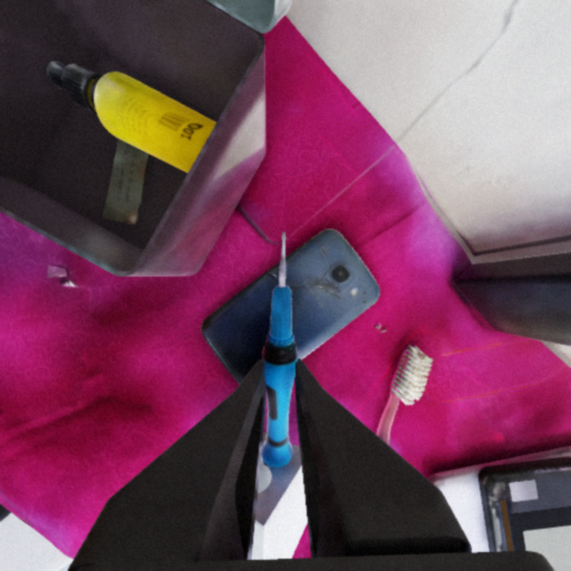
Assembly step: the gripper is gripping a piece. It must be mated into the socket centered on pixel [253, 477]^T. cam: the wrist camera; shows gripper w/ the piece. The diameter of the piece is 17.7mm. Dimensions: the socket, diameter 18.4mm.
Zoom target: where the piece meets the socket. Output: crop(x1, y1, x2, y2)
crop(160, 300, 390, 530)
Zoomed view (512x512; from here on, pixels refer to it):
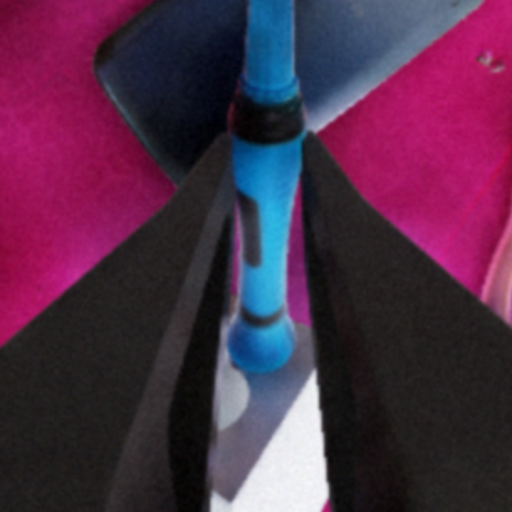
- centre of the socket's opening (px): (208, 394)
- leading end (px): (260, 339)
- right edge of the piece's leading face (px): (295, 338)
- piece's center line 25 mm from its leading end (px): (263, 260)
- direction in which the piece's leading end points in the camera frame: [-0.03, 0.96, 0.28]
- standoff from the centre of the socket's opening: 4.4 mm
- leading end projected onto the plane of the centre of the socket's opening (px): (260, 357)

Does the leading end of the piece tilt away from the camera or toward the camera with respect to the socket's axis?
away

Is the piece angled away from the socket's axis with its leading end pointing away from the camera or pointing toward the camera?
away

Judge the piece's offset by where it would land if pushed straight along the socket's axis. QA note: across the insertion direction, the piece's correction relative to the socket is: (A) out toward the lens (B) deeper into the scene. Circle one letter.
A

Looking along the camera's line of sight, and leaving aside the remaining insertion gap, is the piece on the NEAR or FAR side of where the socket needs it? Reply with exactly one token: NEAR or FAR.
FAR

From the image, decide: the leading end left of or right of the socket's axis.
right

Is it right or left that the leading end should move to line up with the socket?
left
